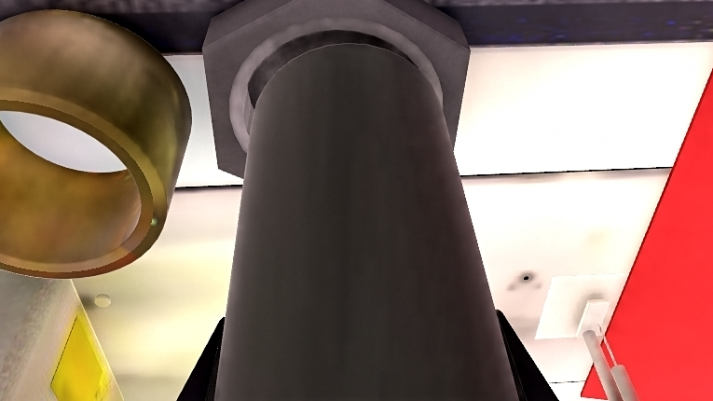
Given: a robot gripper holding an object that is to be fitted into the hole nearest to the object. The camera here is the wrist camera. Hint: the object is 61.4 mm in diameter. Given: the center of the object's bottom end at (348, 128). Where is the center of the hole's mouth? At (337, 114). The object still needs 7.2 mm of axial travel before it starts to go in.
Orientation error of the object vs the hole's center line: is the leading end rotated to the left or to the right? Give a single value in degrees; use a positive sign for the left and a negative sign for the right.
0
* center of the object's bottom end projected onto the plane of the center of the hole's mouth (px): (347, 115)
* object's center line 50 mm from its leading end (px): (355, 230)
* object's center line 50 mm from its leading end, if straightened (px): (356, 242)
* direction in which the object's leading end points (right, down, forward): [-0.06, -0.53, 0.85]
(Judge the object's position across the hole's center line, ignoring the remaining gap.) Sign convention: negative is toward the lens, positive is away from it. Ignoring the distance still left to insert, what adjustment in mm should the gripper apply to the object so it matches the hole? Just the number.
-0.8
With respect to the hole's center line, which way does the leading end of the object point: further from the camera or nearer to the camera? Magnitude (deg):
further, 5°
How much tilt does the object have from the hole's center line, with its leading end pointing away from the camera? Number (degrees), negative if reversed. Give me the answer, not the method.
5
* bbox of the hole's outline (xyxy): [242, 30, 429, 183]
